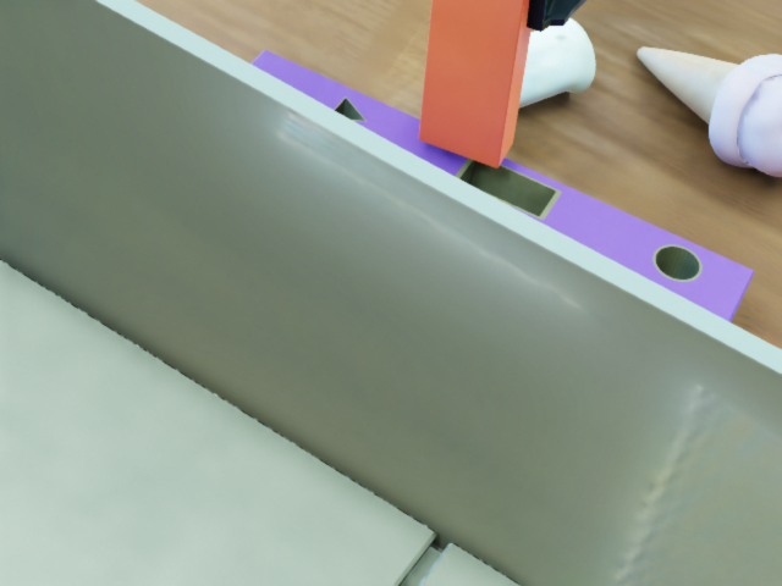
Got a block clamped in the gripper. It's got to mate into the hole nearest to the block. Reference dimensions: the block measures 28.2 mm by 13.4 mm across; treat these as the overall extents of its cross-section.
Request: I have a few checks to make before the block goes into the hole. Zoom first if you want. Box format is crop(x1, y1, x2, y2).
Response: crop(230, 0, 620, 390)
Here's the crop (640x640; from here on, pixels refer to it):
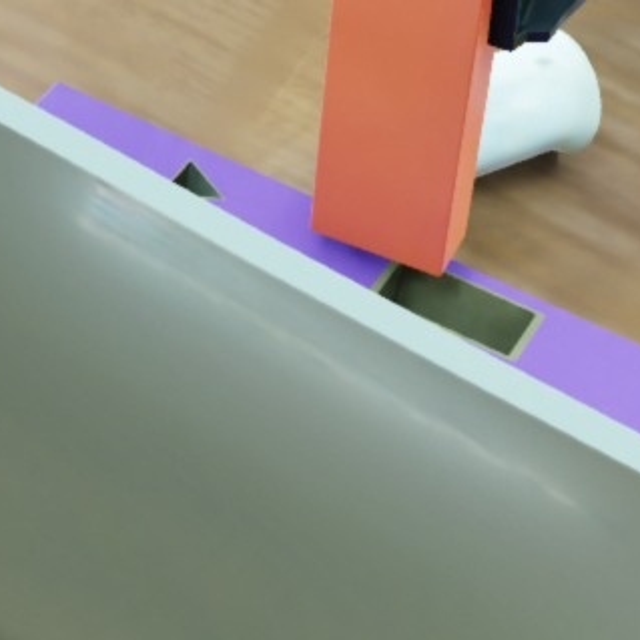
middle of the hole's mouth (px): [456, 304]
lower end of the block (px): [387, 233]
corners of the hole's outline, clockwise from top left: [405, 254], [536, 314], [508, 356], [375, 295]
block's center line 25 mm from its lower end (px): [399, 139]
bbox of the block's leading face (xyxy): [308, 189, 465, 278]
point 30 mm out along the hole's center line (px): [487, 191]
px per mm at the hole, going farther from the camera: 3.5
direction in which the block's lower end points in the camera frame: [-0.05, 0.64, 0.77]
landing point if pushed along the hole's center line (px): [383, 248]
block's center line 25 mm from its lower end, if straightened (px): [409, 137]
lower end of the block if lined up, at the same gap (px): [460, 290]
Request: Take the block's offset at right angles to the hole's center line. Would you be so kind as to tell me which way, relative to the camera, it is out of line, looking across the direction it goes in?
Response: Away from the camera
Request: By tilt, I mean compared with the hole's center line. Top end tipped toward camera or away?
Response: toward
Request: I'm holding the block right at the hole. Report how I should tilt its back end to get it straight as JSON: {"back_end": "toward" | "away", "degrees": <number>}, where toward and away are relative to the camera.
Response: {"back_end": "away", "degrees": 3}
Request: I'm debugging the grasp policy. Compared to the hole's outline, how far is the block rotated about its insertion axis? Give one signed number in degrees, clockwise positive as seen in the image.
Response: -3°
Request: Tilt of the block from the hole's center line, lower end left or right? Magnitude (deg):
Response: 4° right
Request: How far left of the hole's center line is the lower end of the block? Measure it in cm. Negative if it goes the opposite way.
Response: +1.66
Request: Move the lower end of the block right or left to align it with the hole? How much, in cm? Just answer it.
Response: 1.66 cm right
